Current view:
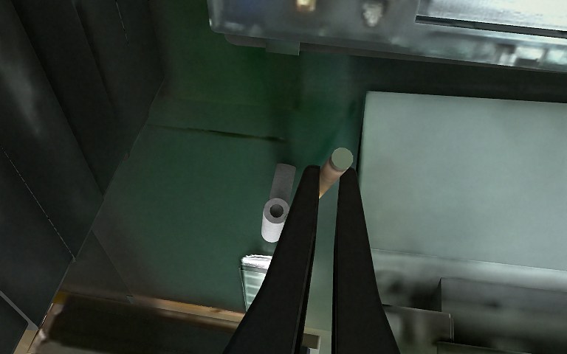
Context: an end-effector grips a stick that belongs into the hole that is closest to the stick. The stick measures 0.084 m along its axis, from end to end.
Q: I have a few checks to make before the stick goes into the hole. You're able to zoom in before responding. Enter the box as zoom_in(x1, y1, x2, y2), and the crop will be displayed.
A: zoom_in(240, 180, 340, 280)
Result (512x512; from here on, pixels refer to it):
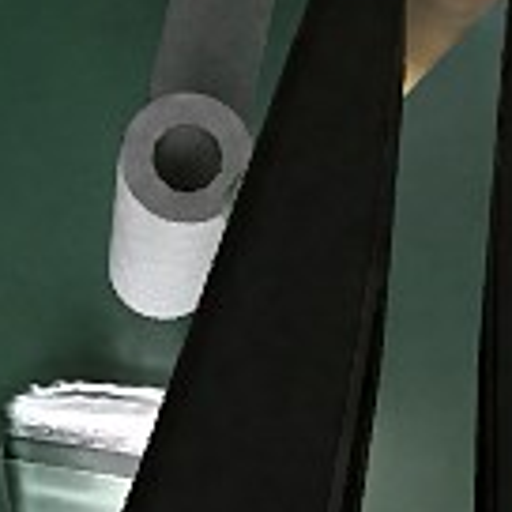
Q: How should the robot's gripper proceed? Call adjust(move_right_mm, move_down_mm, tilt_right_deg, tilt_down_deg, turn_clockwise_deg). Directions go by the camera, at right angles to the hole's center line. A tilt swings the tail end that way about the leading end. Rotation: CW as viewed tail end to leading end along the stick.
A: adjust(-4.2, -6.5, -4, -2, 0)
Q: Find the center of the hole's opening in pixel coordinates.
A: [187, 157]
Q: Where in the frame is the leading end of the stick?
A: [252, 209]
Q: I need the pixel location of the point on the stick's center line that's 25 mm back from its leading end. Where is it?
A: [304, 147]
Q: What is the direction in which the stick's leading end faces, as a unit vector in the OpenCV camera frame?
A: [-0.12, 0.25, 0.96]
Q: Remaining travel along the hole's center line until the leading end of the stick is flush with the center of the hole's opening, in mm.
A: Unclear from nearly end-on: about 6 to 27 mm. A look from the side would settle it.
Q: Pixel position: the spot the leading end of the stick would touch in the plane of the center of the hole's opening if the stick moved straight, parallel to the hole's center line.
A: [240, 239]
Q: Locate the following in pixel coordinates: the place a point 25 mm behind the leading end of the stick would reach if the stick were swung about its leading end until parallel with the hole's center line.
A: [279, 133]
